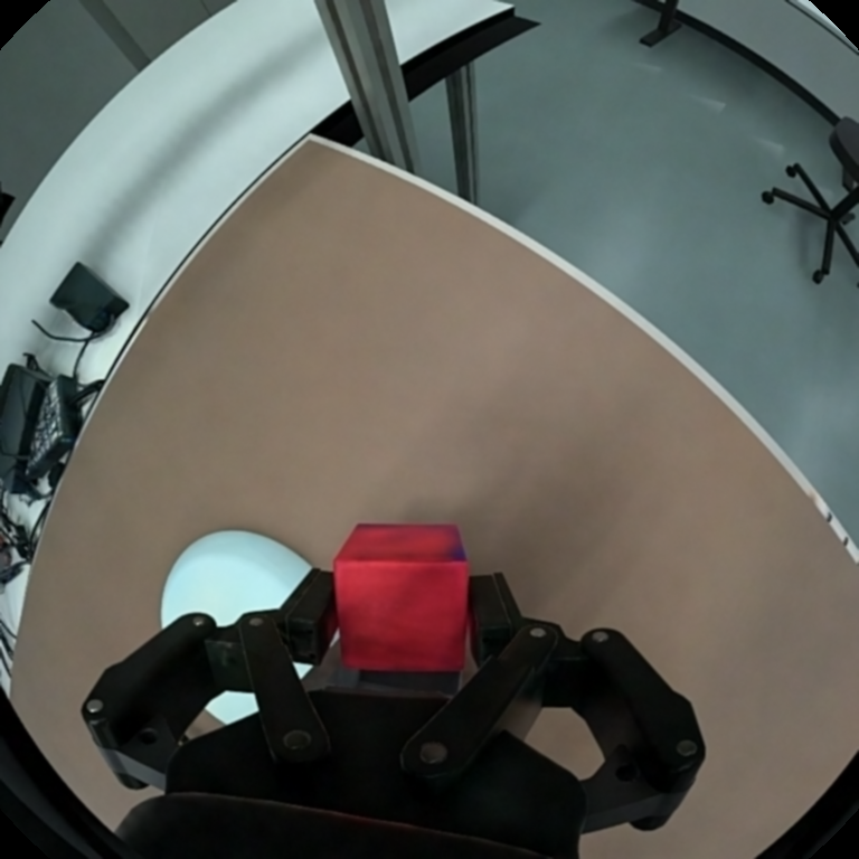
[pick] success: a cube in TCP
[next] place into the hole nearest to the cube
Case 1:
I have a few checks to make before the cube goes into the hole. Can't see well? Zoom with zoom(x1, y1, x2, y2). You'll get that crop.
zoom(210, 450, 510, 750)
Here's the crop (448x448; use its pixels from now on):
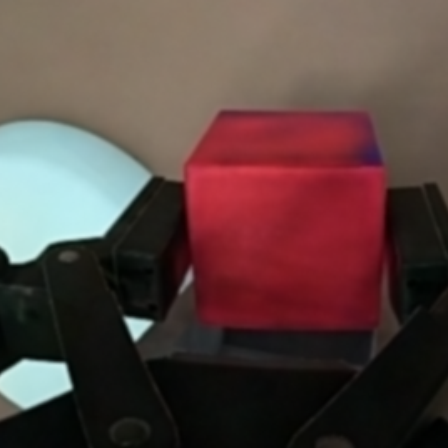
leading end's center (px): [292, 284]
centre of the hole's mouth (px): [287, 323]
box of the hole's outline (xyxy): [171, 276, 379, 381]
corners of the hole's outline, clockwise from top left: [226, 276], [379, 298], [372, 381], [171, 347]
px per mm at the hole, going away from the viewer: 1.5
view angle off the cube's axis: 57°
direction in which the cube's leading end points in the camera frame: [0.00, 1.00, 0.03]
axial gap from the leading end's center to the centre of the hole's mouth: 10.5 mm
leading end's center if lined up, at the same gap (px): [290, 293]
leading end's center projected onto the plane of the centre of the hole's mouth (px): [289, 313]
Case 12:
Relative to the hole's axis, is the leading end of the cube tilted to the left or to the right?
right
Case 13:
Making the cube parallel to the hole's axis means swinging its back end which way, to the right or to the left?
right
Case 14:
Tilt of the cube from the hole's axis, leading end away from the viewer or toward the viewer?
away
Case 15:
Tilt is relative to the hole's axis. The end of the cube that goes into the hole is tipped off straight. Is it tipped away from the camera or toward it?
away
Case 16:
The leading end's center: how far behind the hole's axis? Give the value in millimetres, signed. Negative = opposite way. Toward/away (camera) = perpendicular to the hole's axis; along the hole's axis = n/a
7.2
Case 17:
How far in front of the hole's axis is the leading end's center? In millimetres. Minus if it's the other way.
-7.2
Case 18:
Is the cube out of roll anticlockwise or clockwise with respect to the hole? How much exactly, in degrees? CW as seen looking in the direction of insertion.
anticlockwise, 7°
